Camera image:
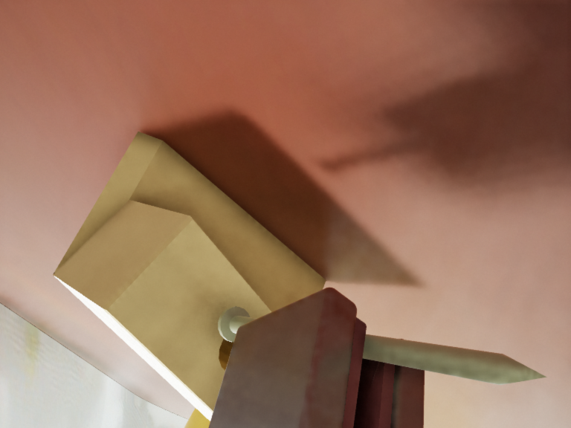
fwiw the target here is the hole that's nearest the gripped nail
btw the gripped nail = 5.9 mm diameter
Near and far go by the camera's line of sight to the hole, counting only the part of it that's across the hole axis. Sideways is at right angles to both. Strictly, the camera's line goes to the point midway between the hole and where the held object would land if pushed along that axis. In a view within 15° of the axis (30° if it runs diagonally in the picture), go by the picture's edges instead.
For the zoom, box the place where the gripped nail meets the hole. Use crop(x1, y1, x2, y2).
crop(120, 230, 300, 410)
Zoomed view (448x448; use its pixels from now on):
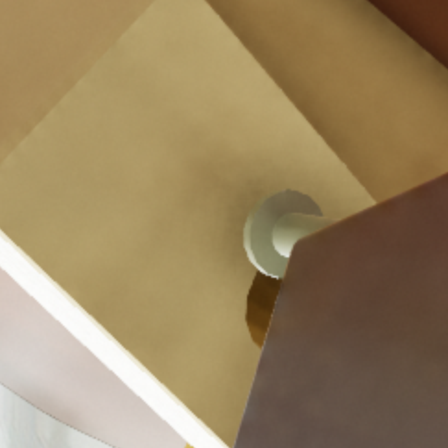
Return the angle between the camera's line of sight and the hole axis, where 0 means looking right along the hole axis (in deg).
38°
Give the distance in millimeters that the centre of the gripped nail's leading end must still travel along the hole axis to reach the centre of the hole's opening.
5.0 mm
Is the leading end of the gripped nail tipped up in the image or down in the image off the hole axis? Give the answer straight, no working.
down
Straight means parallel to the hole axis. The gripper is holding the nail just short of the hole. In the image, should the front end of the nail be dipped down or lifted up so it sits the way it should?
up
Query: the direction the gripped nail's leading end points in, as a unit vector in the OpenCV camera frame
[-0.54, 0.07, 0.84]
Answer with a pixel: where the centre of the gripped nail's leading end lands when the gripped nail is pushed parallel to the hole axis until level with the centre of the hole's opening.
[245, 214]
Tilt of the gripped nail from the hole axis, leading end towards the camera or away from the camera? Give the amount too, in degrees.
away, 8°
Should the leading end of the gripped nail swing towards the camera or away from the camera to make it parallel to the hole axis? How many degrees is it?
towards, 8°
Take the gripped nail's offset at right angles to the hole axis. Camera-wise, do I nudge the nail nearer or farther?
farther
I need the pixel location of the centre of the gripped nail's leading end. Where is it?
[282, 233]
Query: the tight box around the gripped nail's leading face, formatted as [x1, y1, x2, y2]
[243, 190, 319, 276]
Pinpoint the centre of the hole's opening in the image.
[299, 299]
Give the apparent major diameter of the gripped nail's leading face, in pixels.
88 px
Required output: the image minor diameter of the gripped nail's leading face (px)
75 px
